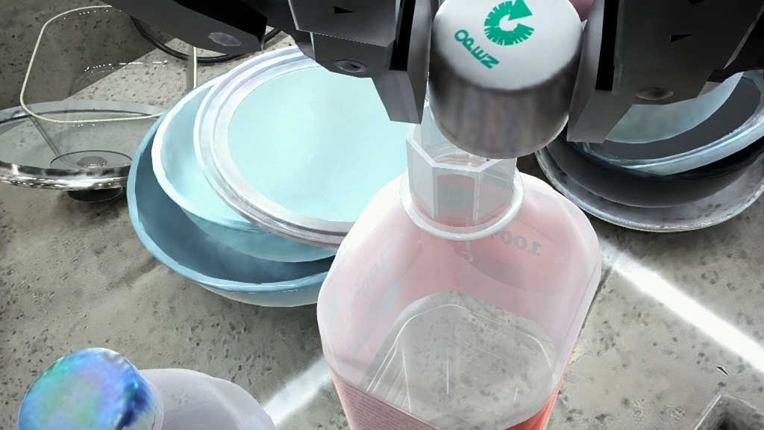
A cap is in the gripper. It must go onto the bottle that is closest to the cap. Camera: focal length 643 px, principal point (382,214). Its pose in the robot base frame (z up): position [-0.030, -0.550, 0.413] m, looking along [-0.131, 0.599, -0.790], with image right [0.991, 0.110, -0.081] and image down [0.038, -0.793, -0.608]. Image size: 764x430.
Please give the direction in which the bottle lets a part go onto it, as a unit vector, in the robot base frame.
[0.00, 0.00, -1.00]

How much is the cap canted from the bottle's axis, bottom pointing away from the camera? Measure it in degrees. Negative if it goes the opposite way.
13

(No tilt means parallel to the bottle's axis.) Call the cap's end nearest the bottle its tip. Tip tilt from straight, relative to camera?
13° away from the camera.

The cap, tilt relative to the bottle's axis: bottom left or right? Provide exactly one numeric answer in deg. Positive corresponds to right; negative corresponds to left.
-1

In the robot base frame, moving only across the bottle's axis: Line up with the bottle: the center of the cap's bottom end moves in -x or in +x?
-x

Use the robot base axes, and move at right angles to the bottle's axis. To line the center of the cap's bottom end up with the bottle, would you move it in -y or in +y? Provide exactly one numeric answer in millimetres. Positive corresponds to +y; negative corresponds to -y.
-4

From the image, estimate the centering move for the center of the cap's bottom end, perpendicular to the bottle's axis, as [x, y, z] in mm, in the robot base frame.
[-7.8, -3.7, 0.0]

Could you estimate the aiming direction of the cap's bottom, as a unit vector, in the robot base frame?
[-0.02, 0.23, -0.97]

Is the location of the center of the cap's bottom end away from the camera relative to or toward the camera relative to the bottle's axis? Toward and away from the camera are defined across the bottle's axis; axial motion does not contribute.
away

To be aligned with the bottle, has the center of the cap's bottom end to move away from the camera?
no
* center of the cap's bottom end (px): (499,97)
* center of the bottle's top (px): (464,128)
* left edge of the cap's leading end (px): (427,94)
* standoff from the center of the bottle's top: 7 mm
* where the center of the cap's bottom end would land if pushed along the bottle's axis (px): (497,118)
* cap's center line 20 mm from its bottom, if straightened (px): (505,24)
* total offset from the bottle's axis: 9 mm
